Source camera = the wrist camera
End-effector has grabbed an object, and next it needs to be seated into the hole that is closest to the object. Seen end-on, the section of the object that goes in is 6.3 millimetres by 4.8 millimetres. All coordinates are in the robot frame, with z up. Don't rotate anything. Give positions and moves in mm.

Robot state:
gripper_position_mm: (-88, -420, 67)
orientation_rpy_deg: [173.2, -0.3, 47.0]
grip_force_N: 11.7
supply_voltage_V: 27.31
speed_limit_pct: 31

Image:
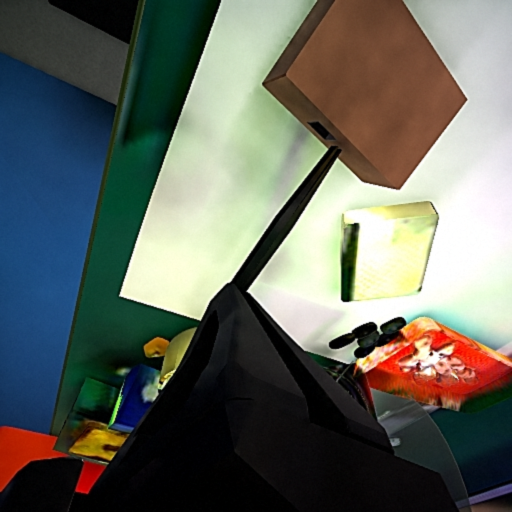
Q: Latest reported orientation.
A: [173.2, -0.3, 47.0]
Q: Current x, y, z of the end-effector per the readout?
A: (-88, -420, 67)
